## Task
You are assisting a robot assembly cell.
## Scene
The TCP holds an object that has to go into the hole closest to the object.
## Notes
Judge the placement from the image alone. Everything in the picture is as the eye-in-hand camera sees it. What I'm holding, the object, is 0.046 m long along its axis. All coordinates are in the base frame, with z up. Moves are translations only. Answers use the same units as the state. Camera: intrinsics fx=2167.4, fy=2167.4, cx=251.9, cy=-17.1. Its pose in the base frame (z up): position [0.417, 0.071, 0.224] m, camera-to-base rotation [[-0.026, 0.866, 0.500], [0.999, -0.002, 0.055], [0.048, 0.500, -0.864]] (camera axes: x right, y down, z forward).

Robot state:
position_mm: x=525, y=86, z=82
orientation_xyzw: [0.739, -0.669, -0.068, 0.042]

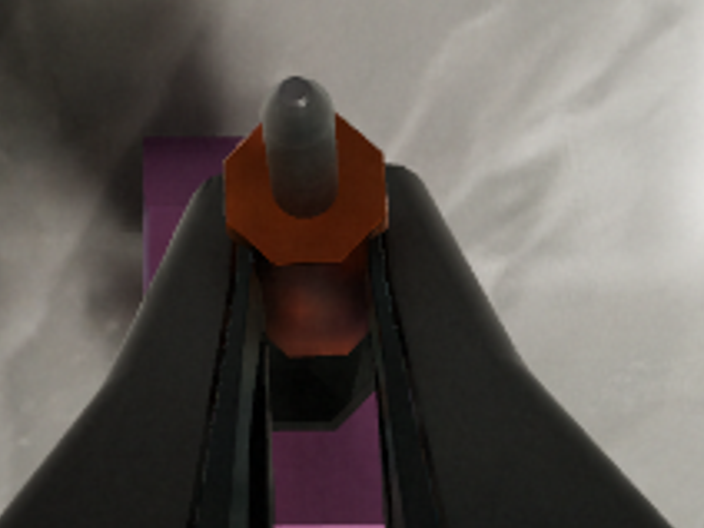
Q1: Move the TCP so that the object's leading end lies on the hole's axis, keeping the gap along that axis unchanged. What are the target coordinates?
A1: x=524, y=86, z=80
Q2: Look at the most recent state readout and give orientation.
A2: [0.739, -0.669, -0.068, 0.042]
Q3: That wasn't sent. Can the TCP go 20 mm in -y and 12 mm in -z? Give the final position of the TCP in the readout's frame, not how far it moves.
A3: x=525, y=66, z=70
